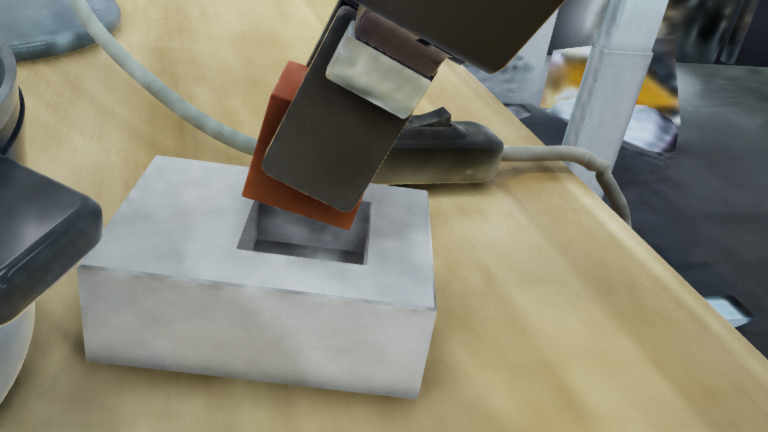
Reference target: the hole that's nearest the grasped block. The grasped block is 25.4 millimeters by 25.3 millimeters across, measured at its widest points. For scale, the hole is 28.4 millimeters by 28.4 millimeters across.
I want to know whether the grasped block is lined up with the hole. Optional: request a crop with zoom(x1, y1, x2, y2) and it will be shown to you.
zoom(120, 70, 420, 370)
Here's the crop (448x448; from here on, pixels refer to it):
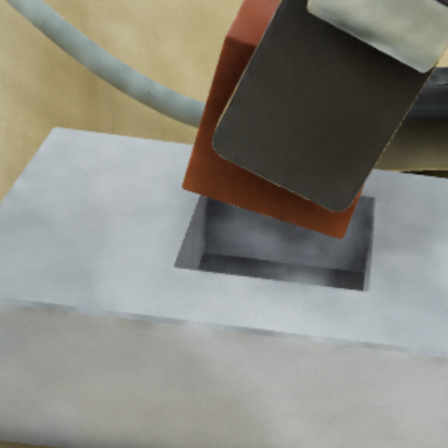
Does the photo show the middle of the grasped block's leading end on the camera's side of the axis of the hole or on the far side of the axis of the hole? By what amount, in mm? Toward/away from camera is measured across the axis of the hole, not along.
Far side, 8.1 mm
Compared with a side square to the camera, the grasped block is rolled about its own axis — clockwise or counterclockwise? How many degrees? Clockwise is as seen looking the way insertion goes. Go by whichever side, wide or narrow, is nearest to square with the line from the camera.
Counterclockwise, 1°
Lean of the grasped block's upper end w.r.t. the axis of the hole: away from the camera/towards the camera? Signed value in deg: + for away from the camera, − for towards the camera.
1
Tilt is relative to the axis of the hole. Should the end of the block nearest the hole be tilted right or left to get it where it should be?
right
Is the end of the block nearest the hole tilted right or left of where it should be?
left
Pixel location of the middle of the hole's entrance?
(282, 229)
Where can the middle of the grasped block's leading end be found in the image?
(272, 178)
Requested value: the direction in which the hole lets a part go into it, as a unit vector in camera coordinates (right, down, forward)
[-0.14, 0.86, 0.50]
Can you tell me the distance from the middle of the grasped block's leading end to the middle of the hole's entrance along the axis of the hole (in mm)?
4.4 mm
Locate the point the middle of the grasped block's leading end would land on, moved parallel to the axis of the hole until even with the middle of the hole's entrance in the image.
(270, 202)
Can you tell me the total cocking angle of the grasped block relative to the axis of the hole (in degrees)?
12°
